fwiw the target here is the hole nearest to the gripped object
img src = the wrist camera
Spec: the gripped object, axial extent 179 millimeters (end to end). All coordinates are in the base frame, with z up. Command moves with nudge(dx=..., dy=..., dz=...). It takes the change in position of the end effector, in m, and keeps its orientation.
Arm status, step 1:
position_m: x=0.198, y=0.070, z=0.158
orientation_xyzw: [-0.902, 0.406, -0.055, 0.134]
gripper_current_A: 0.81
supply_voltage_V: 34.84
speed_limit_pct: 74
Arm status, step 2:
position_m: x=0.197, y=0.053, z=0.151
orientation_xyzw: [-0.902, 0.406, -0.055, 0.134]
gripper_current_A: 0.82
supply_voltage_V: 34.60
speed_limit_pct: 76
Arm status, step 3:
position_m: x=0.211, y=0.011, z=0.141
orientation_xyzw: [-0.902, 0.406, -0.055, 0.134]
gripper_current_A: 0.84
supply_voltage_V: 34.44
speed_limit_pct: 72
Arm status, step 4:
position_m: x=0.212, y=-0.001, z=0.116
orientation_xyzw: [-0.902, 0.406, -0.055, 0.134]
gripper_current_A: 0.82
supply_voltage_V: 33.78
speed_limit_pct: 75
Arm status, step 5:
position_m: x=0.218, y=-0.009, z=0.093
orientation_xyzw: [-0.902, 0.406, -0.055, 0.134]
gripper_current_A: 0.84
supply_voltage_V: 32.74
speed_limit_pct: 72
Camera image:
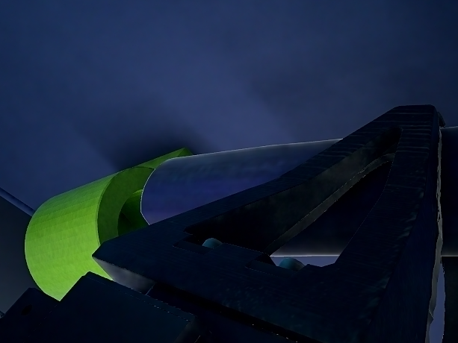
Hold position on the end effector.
nudge(dx=0.000, dy=0.000, dz=0.000)
